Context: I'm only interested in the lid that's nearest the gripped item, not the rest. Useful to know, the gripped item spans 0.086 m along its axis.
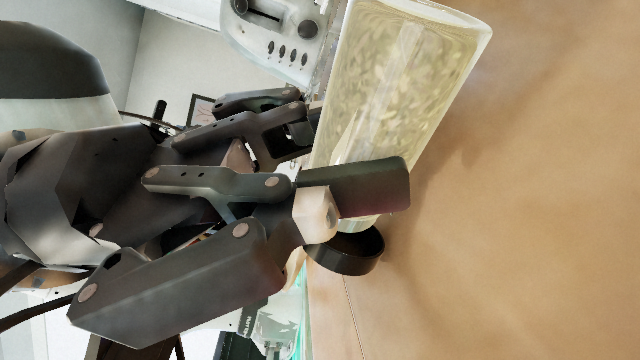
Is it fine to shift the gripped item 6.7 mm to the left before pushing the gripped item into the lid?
No. That move goes the wrong way. Tilt the gripped item's back end 20 deg further from the camera, pivoting on its leading end. Move the gripped item 6.7 mm to the right. Then slide it straight in.
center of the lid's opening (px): [345, 228]
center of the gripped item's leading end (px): [342, 201]
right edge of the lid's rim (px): [383, 245]
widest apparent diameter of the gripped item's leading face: 75 px
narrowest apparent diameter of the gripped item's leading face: 53 px
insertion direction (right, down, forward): [-0.31, 0.87, 0.38]
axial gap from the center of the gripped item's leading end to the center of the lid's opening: 13.8 mm
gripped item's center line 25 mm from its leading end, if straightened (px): [360, 156]
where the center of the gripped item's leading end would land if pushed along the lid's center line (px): [333, 223]
